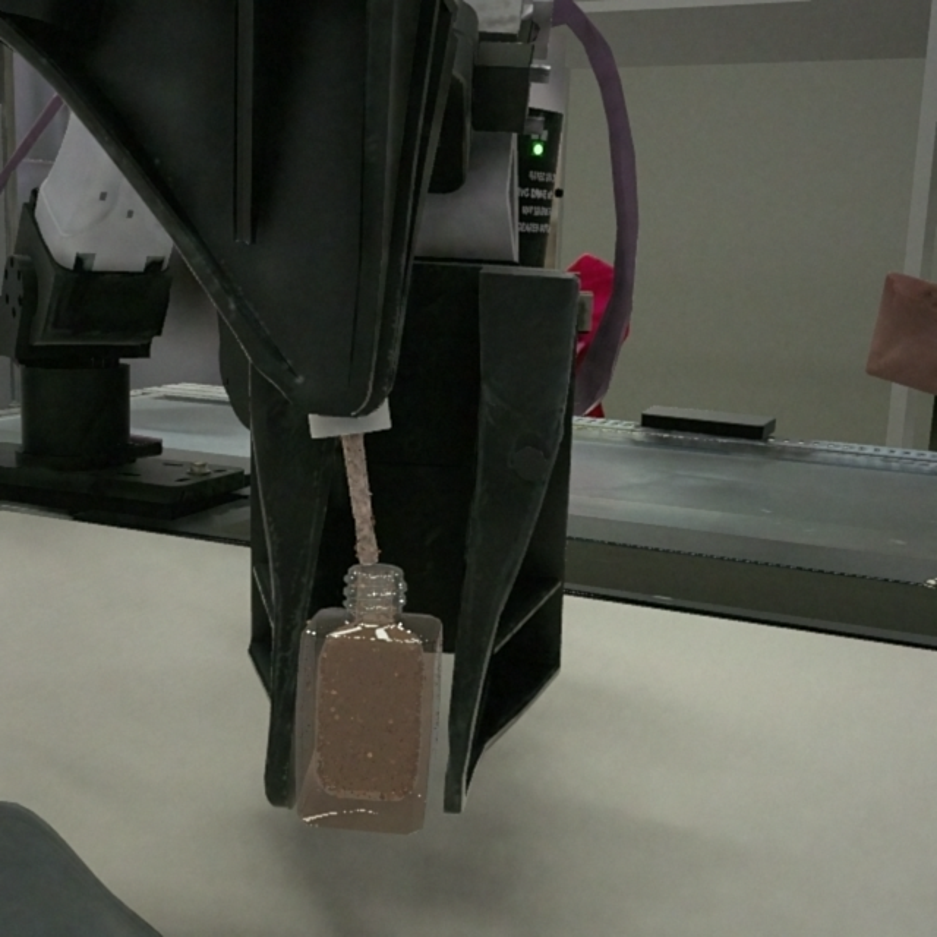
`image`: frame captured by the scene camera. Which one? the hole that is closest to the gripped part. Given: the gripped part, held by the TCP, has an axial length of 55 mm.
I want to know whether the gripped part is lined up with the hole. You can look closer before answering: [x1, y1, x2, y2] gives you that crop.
[280, 390, 500, 610]
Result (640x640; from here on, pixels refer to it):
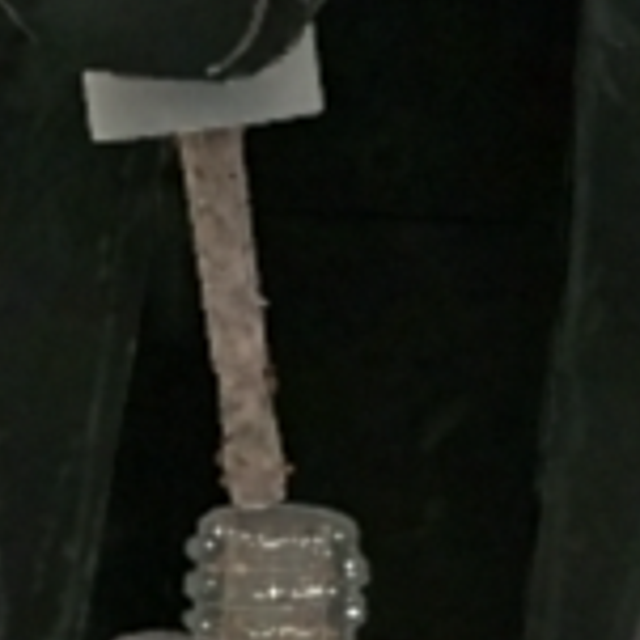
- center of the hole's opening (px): (278, 523)
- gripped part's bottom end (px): (264, 508)
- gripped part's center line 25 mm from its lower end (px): (213, 124)
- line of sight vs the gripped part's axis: 82 deg
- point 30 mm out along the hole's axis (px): (288, 75)
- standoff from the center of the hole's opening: 2.5 mm
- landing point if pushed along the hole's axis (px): (263, 545)
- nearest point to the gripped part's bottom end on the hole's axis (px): (278, 487)
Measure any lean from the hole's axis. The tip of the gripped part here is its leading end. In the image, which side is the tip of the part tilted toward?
Right
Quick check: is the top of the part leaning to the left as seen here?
Yes.
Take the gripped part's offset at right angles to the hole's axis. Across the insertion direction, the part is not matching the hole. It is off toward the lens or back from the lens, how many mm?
Toward the lens, 5.2 mm.
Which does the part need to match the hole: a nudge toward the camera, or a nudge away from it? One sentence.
It needs a nudge away from the camera.
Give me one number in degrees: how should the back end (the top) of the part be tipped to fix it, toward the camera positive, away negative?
+7°
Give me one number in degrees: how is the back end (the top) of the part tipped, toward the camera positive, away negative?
-7°
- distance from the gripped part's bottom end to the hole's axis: 5.3 mm
